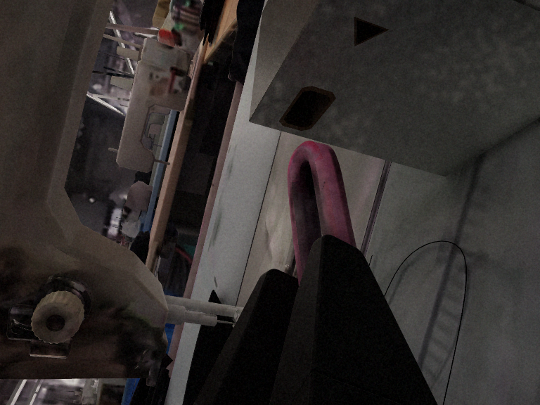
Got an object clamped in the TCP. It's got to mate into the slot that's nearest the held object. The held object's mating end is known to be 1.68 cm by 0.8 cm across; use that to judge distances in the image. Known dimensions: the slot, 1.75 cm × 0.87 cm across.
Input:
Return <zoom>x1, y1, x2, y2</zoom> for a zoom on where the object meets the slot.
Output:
<zoom>130, 0, 410, 280</zoom>
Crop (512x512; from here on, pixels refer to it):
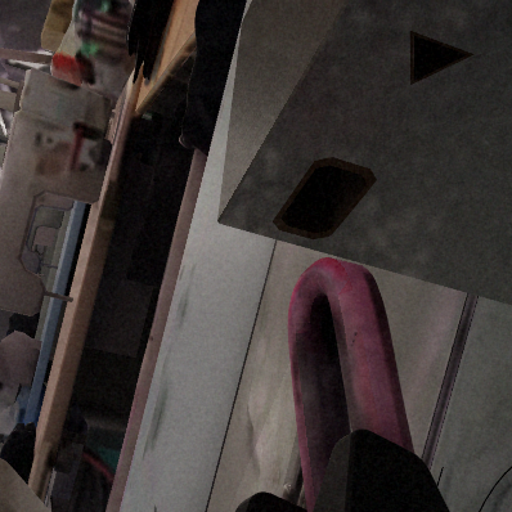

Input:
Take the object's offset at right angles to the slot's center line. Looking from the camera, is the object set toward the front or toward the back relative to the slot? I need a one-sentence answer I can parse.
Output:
It is set toward the front.

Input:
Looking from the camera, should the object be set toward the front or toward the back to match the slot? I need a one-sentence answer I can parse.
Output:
It should be set toward the back.

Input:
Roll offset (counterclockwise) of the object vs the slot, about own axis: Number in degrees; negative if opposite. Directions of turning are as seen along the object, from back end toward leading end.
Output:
-9.6

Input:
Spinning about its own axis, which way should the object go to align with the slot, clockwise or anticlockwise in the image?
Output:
It should go anticlockwise.

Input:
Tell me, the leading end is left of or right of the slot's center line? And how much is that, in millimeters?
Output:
1.0 mm right

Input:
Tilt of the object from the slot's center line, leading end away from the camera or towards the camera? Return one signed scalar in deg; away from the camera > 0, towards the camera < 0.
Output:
0.1

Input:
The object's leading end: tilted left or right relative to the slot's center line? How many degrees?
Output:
11.1° left

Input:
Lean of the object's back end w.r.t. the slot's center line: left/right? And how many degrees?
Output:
11.1° right

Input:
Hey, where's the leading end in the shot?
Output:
(325, 267)

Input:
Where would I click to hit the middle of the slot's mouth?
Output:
(322, 201)

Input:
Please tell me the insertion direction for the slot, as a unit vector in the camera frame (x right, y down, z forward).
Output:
[0.08, -0.90, 0.42]

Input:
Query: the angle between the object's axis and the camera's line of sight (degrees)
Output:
58.3

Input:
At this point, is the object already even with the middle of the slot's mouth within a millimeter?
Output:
No

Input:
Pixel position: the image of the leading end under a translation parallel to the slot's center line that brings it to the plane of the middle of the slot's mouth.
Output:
(330, 179)
